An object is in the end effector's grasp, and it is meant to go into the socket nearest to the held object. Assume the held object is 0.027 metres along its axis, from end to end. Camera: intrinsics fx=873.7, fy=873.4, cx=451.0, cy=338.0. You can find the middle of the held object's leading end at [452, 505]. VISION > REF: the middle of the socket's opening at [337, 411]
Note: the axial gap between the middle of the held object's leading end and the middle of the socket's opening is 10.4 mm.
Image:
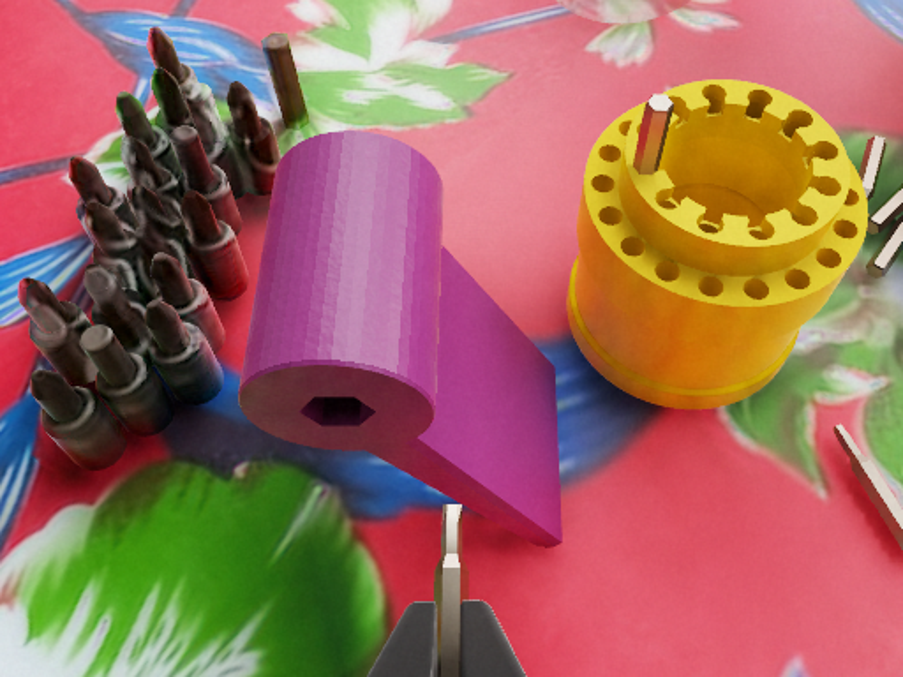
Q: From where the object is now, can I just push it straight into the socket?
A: Not yet. Shift the object 0.016 m left and 0.005 m to the near side. Then slide it straight in.
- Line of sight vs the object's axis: 71°
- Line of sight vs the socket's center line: 64°
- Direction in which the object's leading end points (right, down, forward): [0.01, -0.87, 0.49]
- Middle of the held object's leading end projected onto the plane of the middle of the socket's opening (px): [454, 434]
